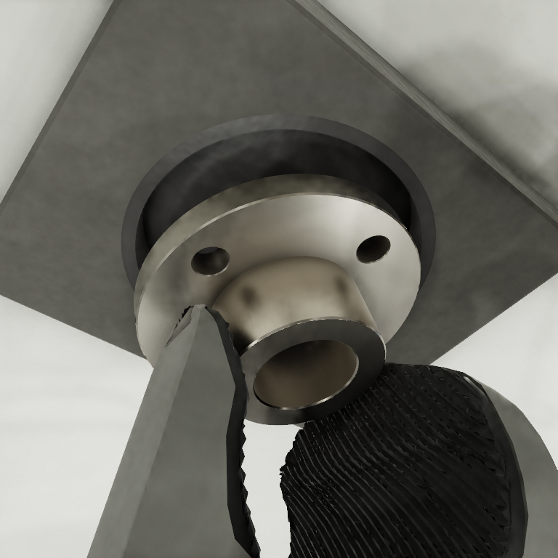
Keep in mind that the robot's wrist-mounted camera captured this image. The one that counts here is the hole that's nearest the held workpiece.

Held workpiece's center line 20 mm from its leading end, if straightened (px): (281, 368)

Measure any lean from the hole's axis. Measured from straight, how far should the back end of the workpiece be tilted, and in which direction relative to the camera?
4°, toward the camera

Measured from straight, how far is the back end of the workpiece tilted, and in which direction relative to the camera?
4°, away from the camera
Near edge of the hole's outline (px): (272, 129)
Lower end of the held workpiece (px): (277, 292)
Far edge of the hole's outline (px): (284, 355)
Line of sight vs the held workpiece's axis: 47 deg
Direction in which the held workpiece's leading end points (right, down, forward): [-0.24, -0.67, 0.70]
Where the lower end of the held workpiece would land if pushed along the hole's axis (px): (275, 259)
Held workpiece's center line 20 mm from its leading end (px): (303, 369)
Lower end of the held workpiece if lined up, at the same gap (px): (281, 294)

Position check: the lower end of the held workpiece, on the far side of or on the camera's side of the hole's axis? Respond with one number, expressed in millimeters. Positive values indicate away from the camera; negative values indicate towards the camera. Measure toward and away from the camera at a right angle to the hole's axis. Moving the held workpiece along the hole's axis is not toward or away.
-0.4

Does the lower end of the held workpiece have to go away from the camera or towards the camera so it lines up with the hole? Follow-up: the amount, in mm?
Away, 0.4 mm
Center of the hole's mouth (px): (279, 260)

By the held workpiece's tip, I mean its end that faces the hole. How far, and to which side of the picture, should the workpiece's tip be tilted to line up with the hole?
12° to the right
